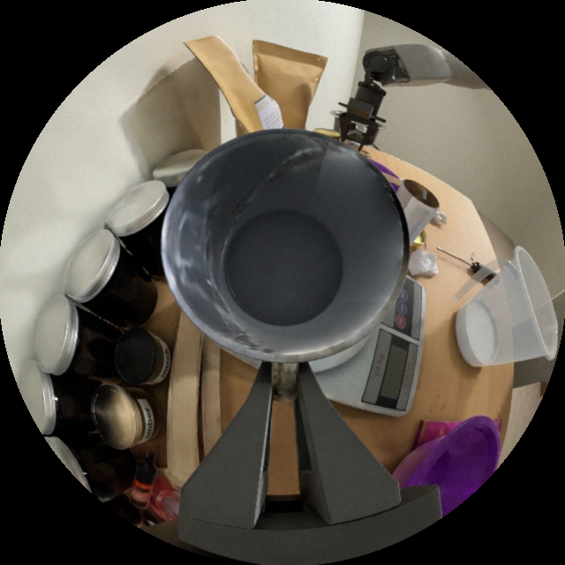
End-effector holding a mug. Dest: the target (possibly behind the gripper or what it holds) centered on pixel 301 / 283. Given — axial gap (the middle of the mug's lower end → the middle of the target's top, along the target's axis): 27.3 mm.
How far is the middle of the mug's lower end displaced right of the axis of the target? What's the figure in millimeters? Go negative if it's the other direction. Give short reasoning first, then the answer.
Bottom at x=283, y=265, target at x=301, y=283
Gap along the axis ≈ 27.3 mm
Pushed straight on, it lands at x=282, y=282
Its miss has a component of 18.7 px left
Scale that way ≈ 1.12 px/mm
Offset = 18.7 / 1.12 = 16.7 mm
Answer: -16.7
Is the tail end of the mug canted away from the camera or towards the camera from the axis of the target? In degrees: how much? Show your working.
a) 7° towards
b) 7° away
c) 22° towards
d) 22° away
Bottom at x=283, y=265
50 mm back along its center line: x=285, y=247
If it were straight, that would be at x=287, y=218
The difference has a component of 24.6 px towards the camera
At about 1.33 px/mm, that's 24.6 / 1.33 = 18.5 mm
Its tail end leans asin(18.5 / 50) = 22° that way, so its bottom points away from the camera
Answer: c
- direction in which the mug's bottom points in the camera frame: [-0.01, 0.11, 0.99]
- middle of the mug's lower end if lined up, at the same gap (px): x=305, y=267
